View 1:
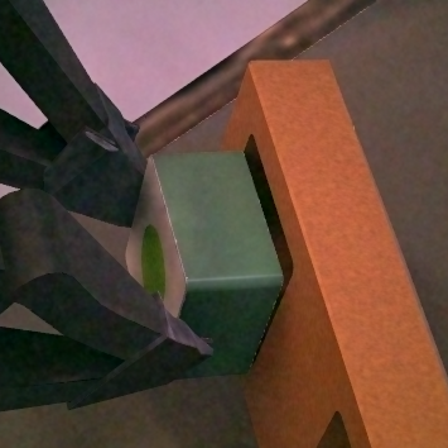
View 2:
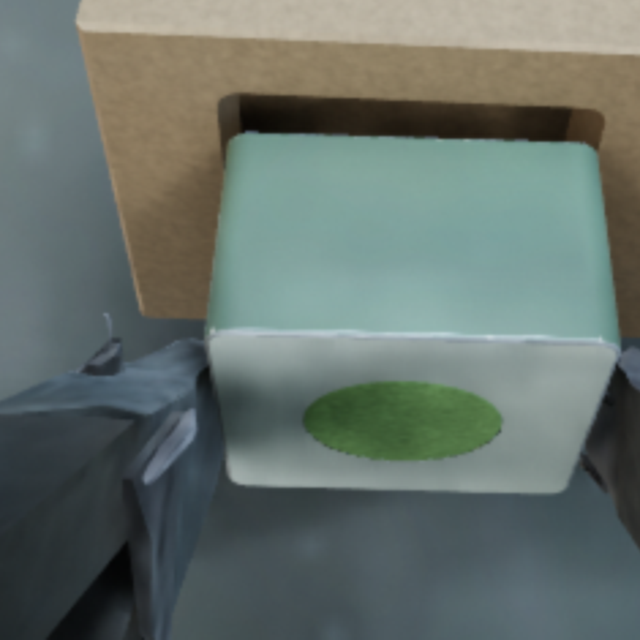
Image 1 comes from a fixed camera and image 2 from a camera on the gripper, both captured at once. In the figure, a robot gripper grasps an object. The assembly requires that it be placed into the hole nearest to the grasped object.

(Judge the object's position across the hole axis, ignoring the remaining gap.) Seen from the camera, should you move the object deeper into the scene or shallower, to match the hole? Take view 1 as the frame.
Shallower

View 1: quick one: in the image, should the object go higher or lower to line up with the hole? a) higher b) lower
a

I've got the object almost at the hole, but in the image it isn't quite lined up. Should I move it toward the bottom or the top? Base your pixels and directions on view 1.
top
